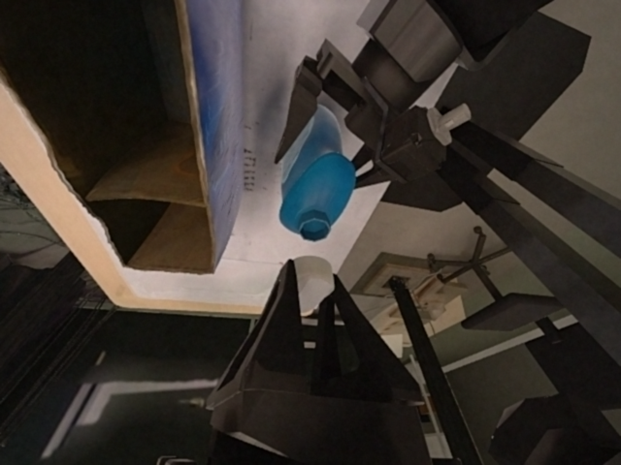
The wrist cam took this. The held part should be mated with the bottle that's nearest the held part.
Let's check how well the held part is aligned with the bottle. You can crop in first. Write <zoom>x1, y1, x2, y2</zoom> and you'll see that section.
<zoom>210, 160, 370, 320</zoom>
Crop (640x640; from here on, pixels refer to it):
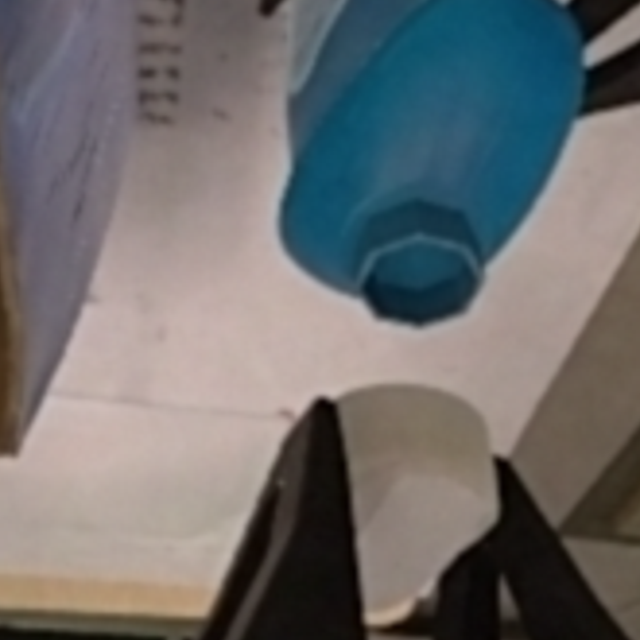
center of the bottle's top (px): [420, 284]
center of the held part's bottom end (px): [398, 440]
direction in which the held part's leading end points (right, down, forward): [0.00, -0.69, 0.72]
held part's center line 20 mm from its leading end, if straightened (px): [404, 547]
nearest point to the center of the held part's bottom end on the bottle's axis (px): [434, 428]
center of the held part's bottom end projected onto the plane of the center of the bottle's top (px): [389, 296]
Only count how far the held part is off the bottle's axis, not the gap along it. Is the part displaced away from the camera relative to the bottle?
Yes
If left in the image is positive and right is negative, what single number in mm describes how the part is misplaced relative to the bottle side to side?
+6.3 mm
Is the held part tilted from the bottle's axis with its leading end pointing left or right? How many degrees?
right, 3°
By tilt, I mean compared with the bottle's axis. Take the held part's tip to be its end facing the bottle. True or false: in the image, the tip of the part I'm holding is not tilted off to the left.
True
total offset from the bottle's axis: 6.9 mm
